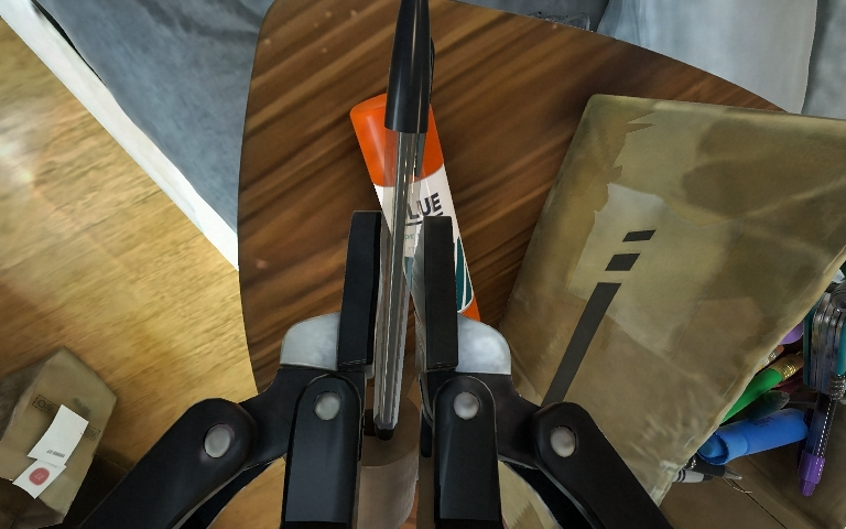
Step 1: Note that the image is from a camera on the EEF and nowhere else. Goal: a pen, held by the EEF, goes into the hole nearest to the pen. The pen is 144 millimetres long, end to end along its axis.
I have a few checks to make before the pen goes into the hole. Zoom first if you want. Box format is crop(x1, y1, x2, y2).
crop(320, 350, 450, 480)
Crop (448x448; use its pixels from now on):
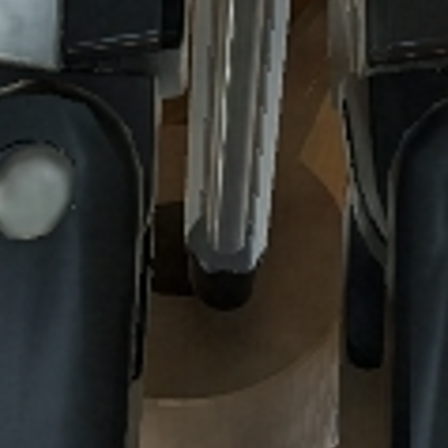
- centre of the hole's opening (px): x=185, y=247
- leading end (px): x=222, y=289
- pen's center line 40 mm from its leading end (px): x=240, y=43
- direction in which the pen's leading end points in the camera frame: [-0.10, 0.83, 0.55]
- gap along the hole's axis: 1.1 mm
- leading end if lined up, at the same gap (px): x=186, y=240
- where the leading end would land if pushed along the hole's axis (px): x=221, y=296
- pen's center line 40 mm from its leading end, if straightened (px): x=240, y=8
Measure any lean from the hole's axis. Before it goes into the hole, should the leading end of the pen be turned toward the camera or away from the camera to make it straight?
toward
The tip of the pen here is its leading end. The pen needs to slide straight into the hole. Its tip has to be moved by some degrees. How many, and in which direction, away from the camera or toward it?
7 degrees, toward the camera.
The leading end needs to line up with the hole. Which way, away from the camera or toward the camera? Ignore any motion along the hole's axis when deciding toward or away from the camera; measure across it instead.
away
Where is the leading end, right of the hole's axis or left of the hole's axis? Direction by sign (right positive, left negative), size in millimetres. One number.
4.4
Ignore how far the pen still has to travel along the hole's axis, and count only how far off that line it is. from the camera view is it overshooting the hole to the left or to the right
to the right
